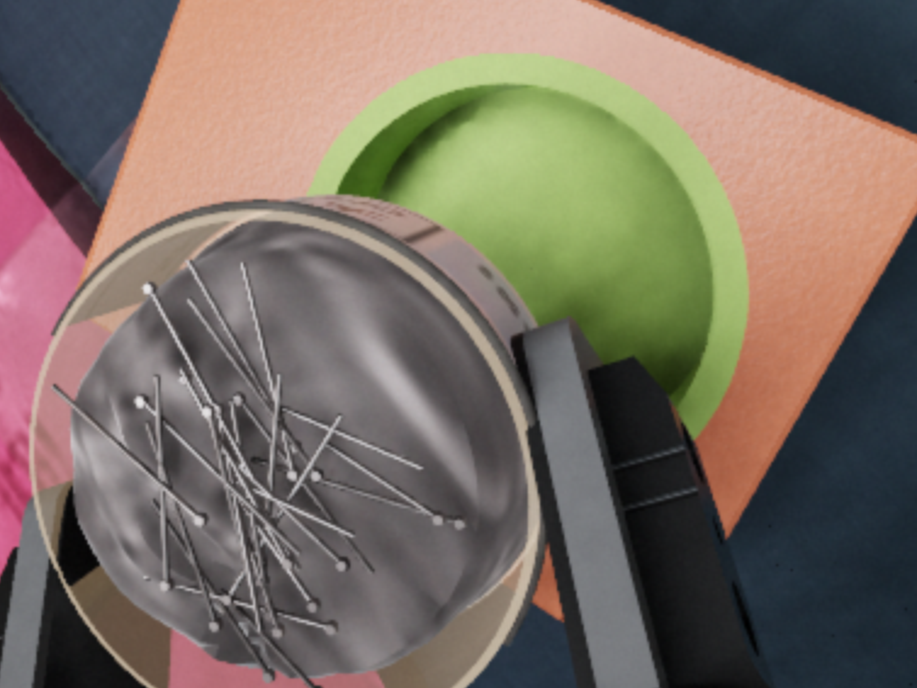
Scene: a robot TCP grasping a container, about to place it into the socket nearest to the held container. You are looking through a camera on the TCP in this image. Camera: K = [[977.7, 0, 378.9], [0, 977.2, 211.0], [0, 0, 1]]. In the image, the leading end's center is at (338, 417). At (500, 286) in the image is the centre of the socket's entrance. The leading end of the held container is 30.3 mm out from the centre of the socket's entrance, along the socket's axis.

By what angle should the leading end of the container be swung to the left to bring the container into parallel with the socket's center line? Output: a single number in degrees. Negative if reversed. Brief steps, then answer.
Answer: Leading end at (338, 417)
30 mm back along its center line: (243, 500)
If it were straight, that would be at (216, 498)
The difference has a component of 25.8 px to the right
At about 8.71 px/mm, that's 25.8 / 8.71 = 3.0 mm
Its back end leans asin(3.0 / 30) = 6° that way, so its leading end points to the left
Answer: -6
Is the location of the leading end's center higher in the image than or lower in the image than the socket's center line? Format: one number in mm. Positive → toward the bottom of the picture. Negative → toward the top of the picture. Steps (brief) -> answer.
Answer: Leading end at (338, 417), socket at (500, 286)
Gap along the axis ≈ 30.3 mm
Pushed straight in, it lands at (417, 364)
Its miss has a component of 84.6 px toward the bottom of the picture
Scale that way ≈ 6.33 px/mm
Offset = 84.6 / 6.33 = 13.4 mm
Answer: 13.4
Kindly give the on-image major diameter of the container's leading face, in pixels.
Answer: 452
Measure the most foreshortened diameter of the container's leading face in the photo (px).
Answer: 411
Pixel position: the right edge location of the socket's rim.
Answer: (713, 300)
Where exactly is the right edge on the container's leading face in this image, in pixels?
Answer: (565, 437)
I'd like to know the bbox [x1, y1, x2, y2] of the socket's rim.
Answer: [319, 84, 713, 484]
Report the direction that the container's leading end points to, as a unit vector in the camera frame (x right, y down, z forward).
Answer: [0.28, -0.08, 0.96]
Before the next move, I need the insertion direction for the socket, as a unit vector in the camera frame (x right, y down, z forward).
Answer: [0.38, -0.08, 0.92]
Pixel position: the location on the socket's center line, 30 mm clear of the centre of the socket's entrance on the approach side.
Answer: (437, 323)
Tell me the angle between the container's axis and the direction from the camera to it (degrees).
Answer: 25
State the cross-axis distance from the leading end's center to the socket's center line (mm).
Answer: 18.9
